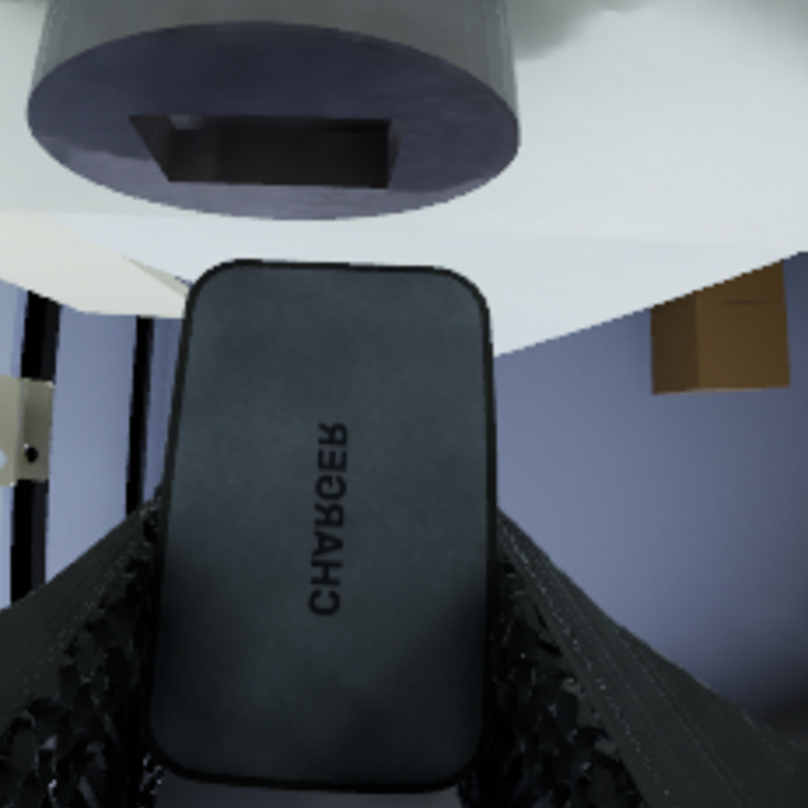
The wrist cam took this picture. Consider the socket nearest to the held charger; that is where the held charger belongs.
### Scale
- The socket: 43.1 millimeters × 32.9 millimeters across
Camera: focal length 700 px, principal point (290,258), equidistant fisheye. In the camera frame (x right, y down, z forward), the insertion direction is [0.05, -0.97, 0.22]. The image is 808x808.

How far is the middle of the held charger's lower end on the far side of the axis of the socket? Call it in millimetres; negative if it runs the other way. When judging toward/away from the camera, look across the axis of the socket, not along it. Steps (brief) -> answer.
Leading end at (337,305), socket at (271,154)
Gap along the axis ≈ 27.2 mm
Pushed straight in, it lands at (342,136)
Its miss has a component of 21.0 px nearer to the camera
Scale that way ≈ 2.23 px/mm
Offset = 21.0 / 2.23 = 9.4 mm
Answer: -9.4
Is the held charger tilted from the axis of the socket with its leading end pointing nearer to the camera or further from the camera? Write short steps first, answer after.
If it were straight, the held charger would be seen about 81° from end-on
It's seen about 66° from end-on
Its tail end leans 81 - 66 = 15° nearer to the camera, so its leading end points further from the camera
Answer: further
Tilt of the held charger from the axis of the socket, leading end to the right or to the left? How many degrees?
right, 1°
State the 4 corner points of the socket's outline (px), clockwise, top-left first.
(126,114), (407,120), (387,189), (169,182)
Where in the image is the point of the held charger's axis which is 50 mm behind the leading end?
(319,651)
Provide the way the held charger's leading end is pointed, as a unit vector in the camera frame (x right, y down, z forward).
[0.06, -0.88, 0.47]
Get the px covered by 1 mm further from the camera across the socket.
2.1
